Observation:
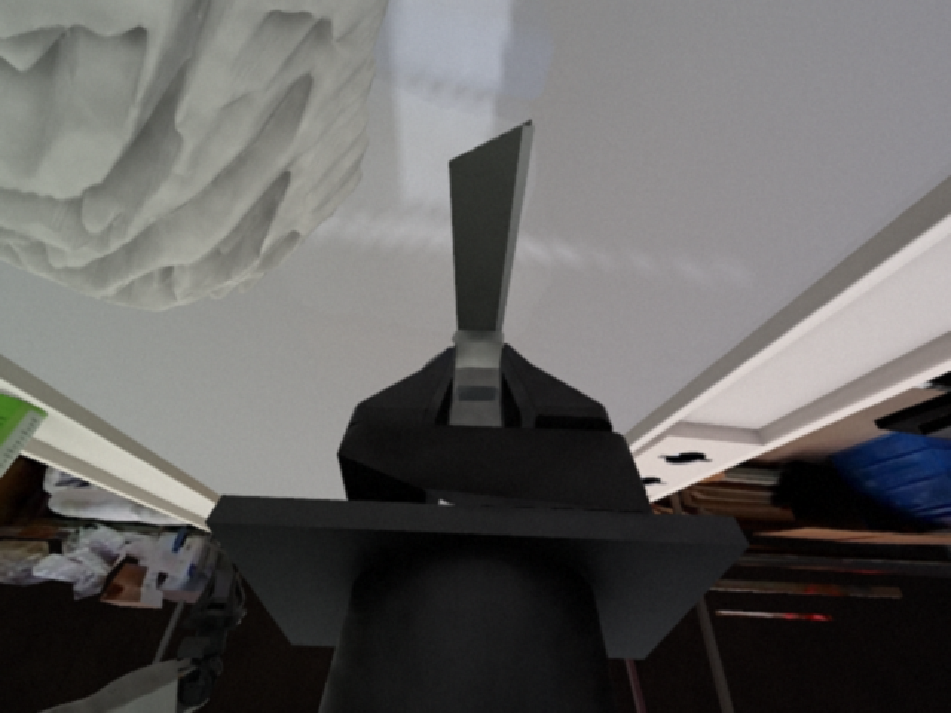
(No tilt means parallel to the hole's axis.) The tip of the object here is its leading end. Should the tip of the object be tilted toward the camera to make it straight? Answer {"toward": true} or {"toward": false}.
{"toward": true}
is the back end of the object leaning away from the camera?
no
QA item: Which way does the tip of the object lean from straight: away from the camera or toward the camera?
The tip leans 8° away from the camera.
